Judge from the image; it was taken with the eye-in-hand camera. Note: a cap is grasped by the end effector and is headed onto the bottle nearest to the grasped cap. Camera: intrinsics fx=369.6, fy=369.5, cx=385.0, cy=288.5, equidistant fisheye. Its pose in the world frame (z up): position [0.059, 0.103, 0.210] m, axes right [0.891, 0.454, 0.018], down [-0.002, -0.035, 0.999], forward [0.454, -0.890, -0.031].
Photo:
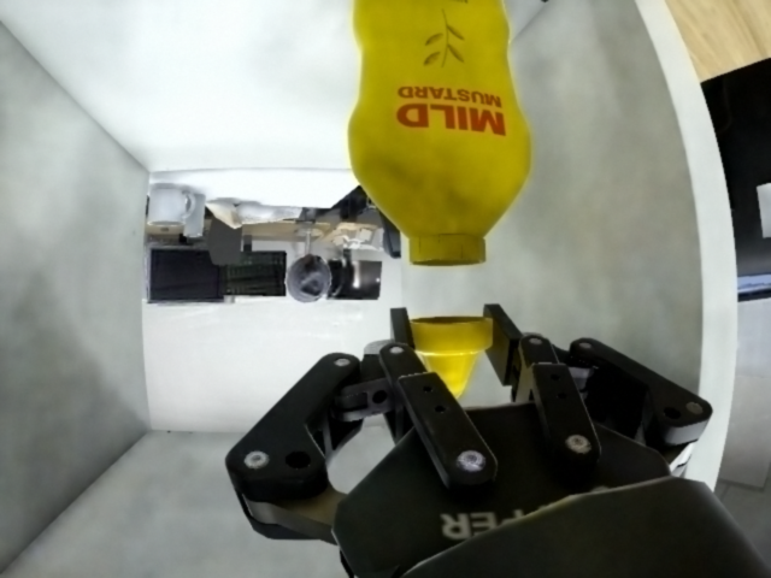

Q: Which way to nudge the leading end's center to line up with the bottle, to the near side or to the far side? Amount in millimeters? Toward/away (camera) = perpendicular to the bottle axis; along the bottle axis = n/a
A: Unclear from this view: somewhere between 20.0 mm to the near side and 1.0 mm to the far side. A closer look or another angle would help.
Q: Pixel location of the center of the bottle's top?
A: (447, 262)
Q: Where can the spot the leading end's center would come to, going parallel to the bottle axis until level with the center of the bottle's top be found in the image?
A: (447, 264)
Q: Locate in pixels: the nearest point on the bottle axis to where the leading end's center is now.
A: (448, 320)
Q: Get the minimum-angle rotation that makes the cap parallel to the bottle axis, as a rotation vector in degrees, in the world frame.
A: [-1, -1, 0]
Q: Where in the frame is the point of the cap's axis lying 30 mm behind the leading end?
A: (449, 386)
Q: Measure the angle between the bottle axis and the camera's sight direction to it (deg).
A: 84°
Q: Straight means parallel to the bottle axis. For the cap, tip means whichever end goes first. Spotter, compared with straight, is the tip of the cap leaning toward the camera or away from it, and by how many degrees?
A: Toward the camera, 2°
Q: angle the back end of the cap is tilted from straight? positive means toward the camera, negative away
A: -2°
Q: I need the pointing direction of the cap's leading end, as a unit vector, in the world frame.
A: [-0.02, 0.02, -1.00]
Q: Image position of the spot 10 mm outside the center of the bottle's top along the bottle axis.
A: (447, 286)
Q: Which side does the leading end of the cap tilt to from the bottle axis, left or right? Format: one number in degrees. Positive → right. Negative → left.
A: 0
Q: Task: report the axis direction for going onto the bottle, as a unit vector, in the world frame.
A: [0.00, 0.00, -1.00]
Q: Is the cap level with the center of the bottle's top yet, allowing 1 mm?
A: No
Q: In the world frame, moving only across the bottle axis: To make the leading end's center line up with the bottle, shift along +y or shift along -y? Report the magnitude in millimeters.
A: +y, 4.9 mm
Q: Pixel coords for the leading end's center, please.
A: (448, 319)
